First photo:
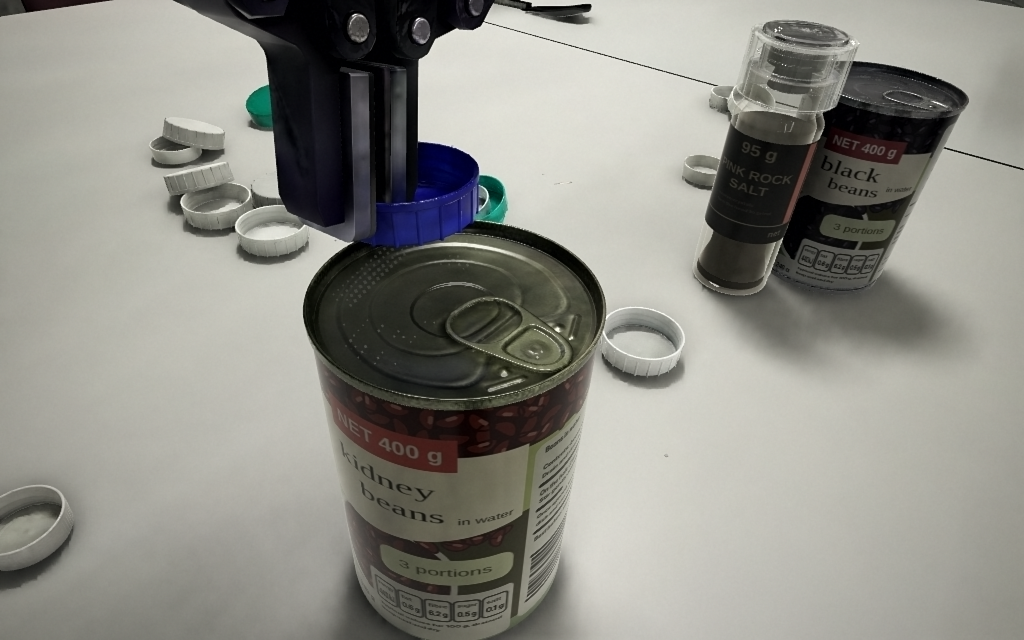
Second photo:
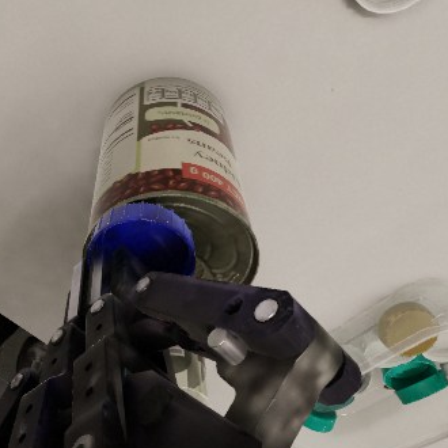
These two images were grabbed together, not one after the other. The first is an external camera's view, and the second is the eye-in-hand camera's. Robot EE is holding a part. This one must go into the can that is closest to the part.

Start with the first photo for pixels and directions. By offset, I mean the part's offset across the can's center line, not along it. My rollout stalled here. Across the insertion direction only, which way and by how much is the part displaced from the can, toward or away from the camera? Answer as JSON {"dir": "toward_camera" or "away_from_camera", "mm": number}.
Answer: {"dir": "away_from_camera", "mm": 21.8}
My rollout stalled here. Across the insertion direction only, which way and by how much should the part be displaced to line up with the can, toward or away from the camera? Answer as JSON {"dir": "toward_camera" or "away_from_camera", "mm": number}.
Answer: {"dir": "toward_camera", "mm": 21.8}
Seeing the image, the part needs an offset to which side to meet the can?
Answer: The right
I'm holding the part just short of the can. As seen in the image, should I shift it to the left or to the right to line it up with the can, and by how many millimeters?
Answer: To the right, 12.7 mm
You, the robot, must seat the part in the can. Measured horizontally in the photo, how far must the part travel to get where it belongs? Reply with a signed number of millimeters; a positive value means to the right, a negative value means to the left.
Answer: +12.7 mm
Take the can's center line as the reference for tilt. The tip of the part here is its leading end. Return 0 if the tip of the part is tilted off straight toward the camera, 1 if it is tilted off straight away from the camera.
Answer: 0
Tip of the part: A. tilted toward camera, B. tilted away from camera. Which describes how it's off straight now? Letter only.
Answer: A
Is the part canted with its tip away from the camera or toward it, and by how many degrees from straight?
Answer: Tip toward the camera, 3°
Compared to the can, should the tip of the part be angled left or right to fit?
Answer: Left.
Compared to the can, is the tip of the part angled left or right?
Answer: Right.
